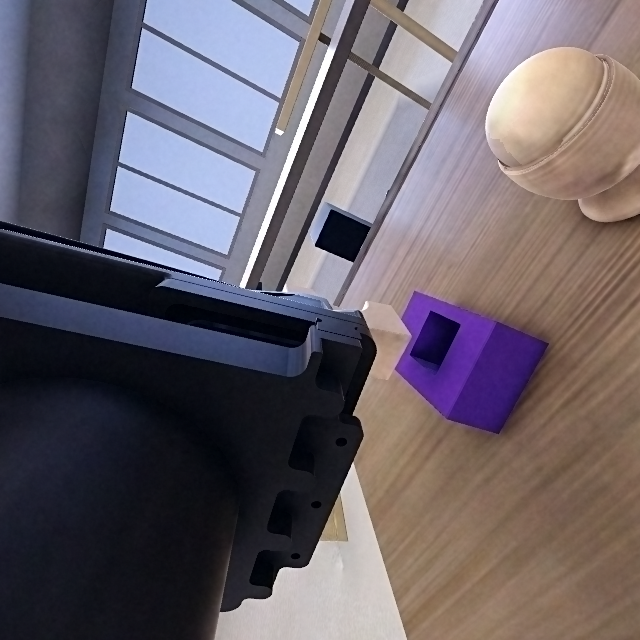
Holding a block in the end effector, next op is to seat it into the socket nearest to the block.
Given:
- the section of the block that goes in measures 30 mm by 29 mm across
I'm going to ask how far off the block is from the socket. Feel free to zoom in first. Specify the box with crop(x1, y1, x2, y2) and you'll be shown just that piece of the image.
crop(330, 270, 530, 470)
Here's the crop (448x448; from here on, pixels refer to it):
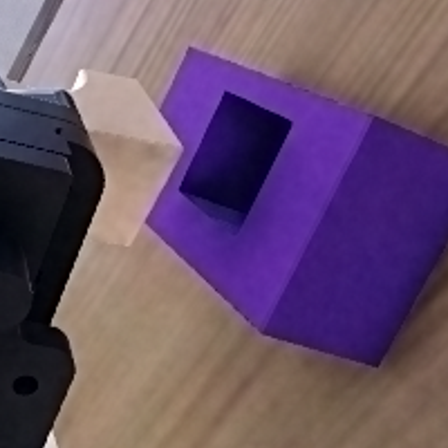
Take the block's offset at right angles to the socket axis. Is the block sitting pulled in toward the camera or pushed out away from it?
Pulled in toward the camera, 3.7 mm.
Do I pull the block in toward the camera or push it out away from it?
Push it out away from the camera, 3.7 mm.
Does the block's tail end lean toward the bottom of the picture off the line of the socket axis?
yes
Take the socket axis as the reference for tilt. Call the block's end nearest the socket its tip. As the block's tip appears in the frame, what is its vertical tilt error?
Tip tilted up
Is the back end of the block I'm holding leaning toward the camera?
Yes.
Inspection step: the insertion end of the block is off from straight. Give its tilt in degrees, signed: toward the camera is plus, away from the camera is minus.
-3°
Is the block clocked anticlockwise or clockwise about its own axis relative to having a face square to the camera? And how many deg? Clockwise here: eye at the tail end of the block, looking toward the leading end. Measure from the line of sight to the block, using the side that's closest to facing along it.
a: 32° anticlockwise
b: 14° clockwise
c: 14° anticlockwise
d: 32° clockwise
d
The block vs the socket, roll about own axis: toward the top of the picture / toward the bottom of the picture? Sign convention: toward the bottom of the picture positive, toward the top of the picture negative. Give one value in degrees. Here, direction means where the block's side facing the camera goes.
17
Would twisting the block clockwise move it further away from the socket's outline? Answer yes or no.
Yes
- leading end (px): (136, 161)
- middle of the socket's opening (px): (230, 159)
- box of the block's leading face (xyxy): [93, 80, 190, 247]
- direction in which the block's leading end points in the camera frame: [0.93, 0.17, 0.33]
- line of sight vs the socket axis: 54°
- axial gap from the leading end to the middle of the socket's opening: 27.3 mm
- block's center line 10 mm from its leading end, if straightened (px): (101, 149)
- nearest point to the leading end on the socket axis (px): (141, 126)
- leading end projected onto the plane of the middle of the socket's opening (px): (227, 193)
